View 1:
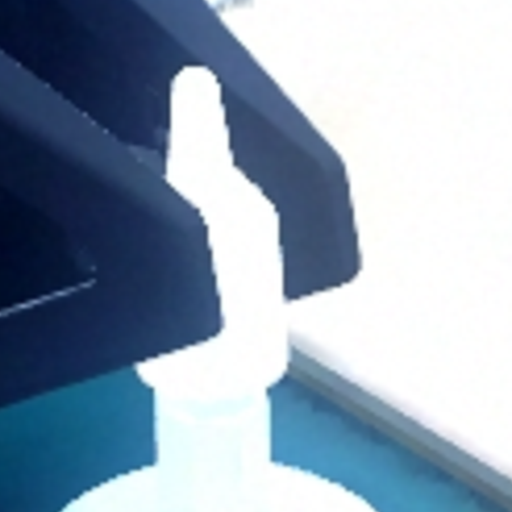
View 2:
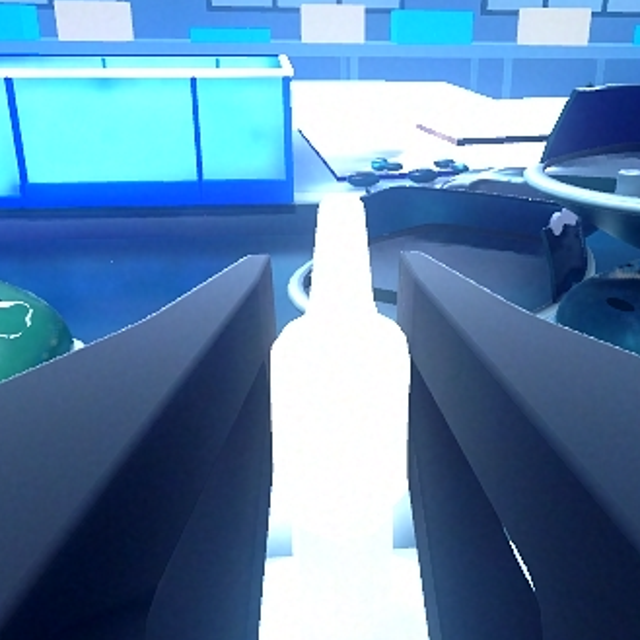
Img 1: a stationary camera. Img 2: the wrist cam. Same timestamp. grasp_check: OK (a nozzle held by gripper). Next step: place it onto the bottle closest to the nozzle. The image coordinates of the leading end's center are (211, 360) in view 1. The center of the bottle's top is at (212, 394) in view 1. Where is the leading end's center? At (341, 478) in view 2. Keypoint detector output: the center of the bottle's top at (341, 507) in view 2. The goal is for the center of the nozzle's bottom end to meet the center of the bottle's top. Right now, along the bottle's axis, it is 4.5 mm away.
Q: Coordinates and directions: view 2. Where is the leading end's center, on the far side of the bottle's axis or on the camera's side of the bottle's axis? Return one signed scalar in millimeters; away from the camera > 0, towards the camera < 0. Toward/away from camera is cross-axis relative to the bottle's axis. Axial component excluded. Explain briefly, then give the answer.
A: View 2: leading end at (341, 478), bottle at (341, 507)
View 1: leading end at (211, 360), bottle at (212, 394)
Let g be the gap along the axis, d the offset away from view 2's camera, and s the offset to the right in view 2
s ≈ 0.0 mm
In view 2 it looks 3.6 mm out along the axis: 0.81 g + 0.58 d = 3.6
In view 1 it looks 3.8 mm out along the axis: 0.83 g - 0.45 d - 0.32 s = 3.8
Solving: g = 4.5 mm, d = -0.1 mm
Final answer: -0.1
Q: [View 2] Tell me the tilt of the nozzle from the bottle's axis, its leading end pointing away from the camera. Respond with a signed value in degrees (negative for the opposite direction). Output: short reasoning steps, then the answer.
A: Leading end at (341, 478)
30 mm back along its center line: (334, 250)
If it were straight, that would be at (339, 247)
The difference has a component of 2.7 px towards the camera
At about 2.52 px/mm, that's 2.7 / 2.52 = 1.1 mm
Its rear end leans asin(1.1 / 30) = 2° that way, so its leading end points away from the camera
Final answer: 2
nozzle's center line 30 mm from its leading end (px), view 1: (205, 124)
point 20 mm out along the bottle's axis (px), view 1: (209, 242)
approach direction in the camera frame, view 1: [0.02, 0.87, 0.49]
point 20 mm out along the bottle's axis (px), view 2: (340, 366)
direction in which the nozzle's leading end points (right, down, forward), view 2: [0.01, 0.92, 0.40]
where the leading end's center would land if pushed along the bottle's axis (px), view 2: (341, 508)
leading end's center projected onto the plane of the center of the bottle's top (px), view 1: (212, 394)
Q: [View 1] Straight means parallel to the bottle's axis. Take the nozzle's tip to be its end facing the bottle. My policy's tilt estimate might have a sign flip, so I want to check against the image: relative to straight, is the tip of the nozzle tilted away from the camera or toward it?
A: The tip is tilted toward the camera.
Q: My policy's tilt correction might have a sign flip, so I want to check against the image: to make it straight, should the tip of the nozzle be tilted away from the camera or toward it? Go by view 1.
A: The tip should be tilted away from the camera.
